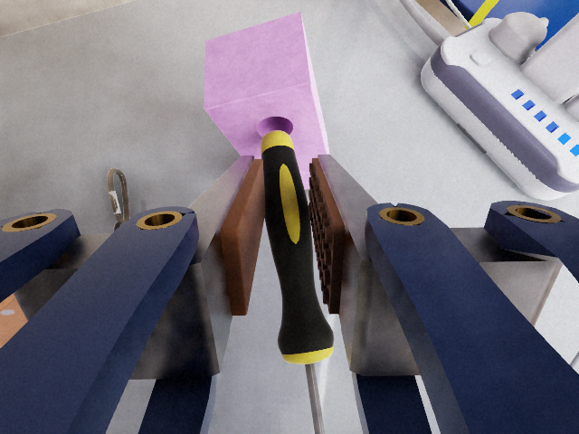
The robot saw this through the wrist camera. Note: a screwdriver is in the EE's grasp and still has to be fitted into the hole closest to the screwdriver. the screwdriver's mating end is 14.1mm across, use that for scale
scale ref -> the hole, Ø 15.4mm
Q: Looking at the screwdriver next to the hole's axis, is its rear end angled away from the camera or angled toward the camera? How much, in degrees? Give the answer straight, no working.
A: Toward, 1°

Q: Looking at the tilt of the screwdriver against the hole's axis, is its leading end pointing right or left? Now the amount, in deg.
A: Left, 3°

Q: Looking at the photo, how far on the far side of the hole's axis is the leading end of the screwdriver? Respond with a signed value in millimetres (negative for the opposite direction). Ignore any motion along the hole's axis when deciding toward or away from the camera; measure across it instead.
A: -0.1
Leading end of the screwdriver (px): (275, 136)
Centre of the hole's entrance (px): (275, 128)
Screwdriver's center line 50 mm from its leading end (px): (292, 253)
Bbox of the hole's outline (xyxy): [256, 116, 293, 139]
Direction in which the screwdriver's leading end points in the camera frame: [-0.14, -0.93, 0.35]
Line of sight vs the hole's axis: 53°
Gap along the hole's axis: 3.9 mm
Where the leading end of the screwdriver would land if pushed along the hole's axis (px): (274, 128)
